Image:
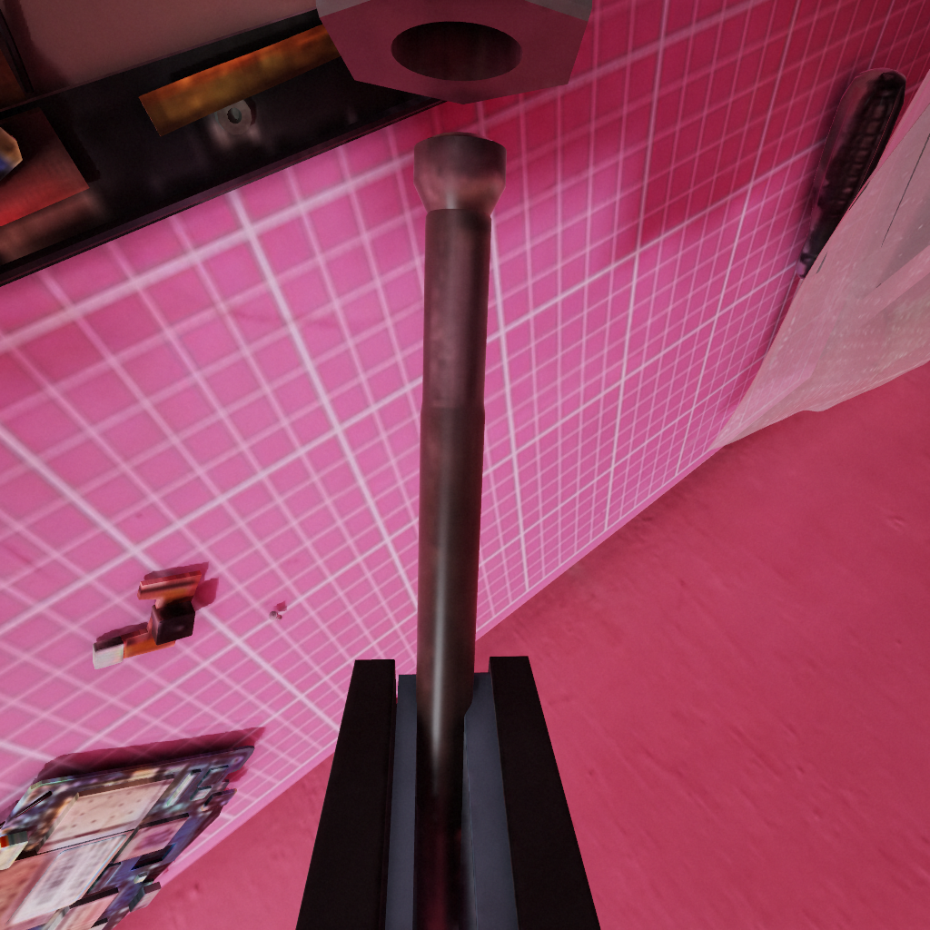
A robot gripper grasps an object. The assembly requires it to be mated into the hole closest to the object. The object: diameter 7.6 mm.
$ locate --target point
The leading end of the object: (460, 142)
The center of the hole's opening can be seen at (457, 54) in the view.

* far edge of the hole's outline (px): (456, 80)
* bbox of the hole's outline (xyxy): [390, 21, 523, 81]
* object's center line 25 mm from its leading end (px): (452, 442)
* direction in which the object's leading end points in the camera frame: [0.03, -0.97, -0.23]
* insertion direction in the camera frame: [0.03, -0.97, -0.24]
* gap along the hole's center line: 3 mm
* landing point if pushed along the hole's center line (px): (461, 105)
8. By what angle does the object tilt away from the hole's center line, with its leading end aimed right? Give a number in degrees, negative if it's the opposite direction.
0.1
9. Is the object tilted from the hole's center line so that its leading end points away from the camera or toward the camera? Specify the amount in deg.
0.8 degrees away
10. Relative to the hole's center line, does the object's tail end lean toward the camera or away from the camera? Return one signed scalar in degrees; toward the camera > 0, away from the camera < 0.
0.8
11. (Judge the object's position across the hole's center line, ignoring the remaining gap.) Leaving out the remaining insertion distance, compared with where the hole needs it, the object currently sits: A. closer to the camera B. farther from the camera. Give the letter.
B
